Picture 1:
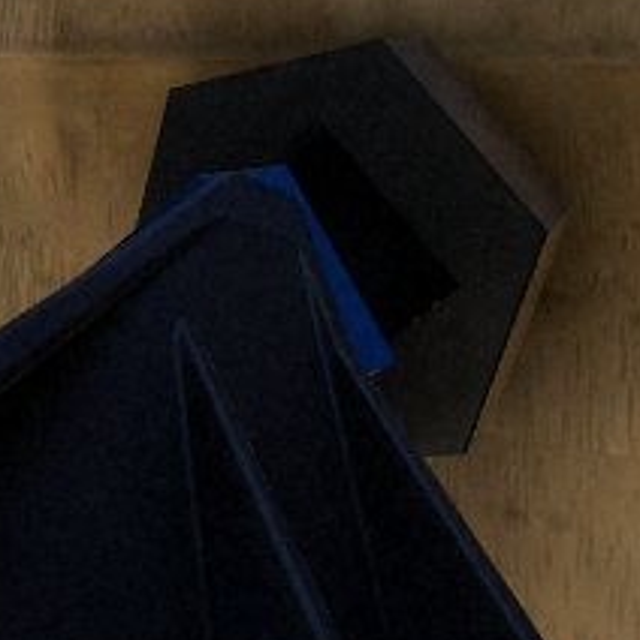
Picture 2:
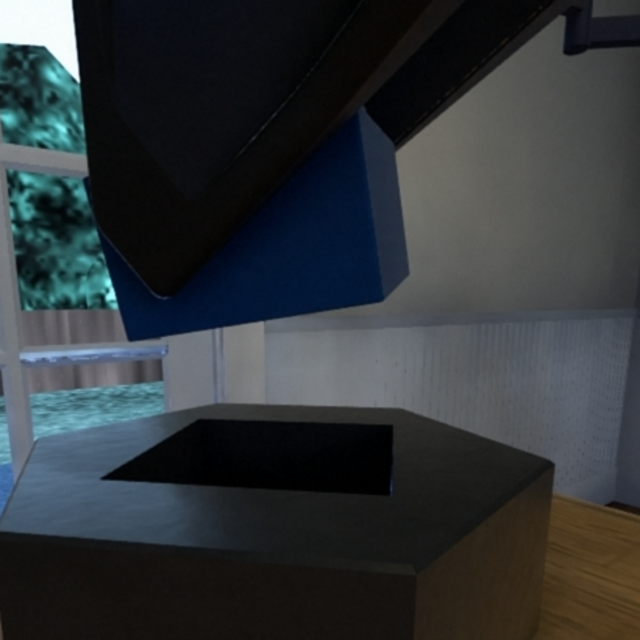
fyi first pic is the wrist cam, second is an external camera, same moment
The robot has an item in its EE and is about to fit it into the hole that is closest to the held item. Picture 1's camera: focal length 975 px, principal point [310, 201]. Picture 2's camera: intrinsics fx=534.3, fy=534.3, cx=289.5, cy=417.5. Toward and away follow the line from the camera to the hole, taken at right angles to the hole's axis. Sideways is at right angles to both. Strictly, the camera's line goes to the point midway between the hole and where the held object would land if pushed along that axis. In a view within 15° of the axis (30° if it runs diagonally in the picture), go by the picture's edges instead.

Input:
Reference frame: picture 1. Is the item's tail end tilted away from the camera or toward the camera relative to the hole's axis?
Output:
Away
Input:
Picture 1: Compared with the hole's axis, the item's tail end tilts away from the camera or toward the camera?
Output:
Away
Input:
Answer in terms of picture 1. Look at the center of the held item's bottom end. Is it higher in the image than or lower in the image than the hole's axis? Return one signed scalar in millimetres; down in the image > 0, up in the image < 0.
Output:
2
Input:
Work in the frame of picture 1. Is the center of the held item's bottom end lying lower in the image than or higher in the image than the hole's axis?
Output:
Lower
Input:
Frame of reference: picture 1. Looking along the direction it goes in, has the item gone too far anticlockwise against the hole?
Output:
No
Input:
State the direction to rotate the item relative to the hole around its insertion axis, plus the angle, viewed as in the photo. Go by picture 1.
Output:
counterclockwise, 7°
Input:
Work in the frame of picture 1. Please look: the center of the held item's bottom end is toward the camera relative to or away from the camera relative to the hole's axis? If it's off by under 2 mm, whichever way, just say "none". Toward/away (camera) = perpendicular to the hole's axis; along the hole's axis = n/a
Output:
none
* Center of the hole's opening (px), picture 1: [311, 266]
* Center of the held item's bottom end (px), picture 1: [265, 310]
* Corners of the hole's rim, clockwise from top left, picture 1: [178, 248], [317, 115], [460, 286], [305, 409]
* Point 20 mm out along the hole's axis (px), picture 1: [260, 294]
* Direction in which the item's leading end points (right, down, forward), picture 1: [0.56, -0.10, 0.82]
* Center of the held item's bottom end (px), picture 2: [285, 304]
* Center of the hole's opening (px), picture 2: [271, 447]
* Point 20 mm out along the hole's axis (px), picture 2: [269, 313]
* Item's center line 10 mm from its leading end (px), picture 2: [271, 231]
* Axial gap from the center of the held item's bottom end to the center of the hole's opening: 21 mm
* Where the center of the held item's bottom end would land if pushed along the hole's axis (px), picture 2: [286, 448]
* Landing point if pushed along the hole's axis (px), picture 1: [318, 278]
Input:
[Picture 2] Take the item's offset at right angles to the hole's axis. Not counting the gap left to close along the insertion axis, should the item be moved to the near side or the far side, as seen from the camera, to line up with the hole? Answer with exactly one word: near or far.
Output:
far
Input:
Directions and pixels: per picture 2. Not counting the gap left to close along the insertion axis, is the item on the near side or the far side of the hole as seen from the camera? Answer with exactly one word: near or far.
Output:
near
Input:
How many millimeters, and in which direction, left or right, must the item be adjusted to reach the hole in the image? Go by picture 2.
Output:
2 mm, left
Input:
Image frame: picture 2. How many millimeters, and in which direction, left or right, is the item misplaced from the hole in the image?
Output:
2 mm, right
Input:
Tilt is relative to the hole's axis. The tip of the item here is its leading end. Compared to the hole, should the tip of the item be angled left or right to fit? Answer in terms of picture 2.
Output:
Left.
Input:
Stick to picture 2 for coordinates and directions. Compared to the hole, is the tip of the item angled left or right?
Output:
Right.
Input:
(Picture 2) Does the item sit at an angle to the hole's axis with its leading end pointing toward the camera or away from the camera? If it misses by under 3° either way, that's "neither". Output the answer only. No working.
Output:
Away
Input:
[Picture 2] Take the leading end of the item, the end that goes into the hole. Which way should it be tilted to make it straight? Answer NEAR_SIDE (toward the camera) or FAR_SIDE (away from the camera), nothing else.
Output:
NEAR_SIDE
